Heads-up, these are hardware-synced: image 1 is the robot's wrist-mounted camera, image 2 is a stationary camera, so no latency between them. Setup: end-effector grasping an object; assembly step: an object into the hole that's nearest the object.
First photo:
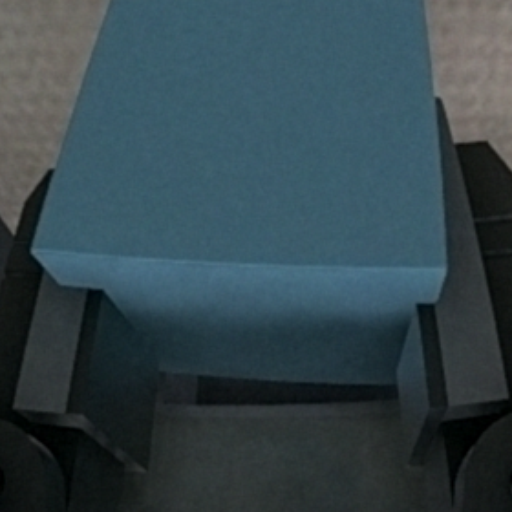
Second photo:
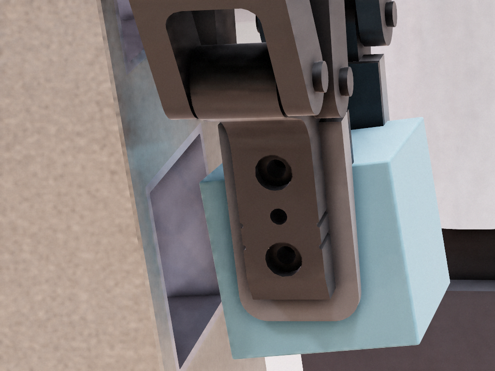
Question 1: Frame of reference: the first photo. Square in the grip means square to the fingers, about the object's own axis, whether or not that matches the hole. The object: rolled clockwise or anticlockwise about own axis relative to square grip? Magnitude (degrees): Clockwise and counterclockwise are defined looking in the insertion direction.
Clockwise, 5°

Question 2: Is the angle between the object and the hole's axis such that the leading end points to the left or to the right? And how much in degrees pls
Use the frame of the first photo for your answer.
Left, 1°

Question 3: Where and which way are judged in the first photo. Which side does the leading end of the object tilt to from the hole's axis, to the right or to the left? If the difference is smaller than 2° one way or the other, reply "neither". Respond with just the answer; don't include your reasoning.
neither

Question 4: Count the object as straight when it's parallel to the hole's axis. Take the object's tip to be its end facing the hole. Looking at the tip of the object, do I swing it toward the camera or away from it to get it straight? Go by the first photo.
Toward

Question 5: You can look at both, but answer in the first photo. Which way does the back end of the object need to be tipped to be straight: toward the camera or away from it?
The back end needs to be tipped away from the camera.

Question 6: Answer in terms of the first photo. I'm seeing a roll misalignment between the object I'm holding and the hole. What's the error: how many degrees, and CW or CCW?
4° CW
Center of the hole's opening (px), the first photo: x=288, y=294
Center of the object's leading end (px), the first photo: x=280, y=262
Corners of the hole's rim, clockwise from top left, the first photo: x=182, y=205, x=398, y=192, x=419, y=397, x=160, y=404
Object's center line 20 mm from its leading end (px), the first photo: x=265, y=187
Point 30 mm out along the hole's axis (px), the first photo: x=262, y=180
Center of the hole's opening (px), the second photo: x=190, y=247
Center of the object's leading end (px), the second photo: x=241, y=244
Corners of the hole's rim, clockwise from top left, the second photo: x=200, y=132, x=225, y=294, x=179, y=370, x=149, y=193
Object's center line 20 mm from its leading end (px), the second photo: x=341, y=234
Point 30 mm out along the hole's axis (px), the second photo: x=342, y=238
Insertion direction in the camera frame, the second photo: [-0.96, 0.06, 0.26]
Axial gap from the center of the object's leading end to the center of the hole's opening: 10 mm
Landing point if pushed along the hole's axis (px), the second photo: x=190, y=247
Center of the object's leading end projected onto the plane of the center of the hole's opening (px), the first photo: x=287, y=294
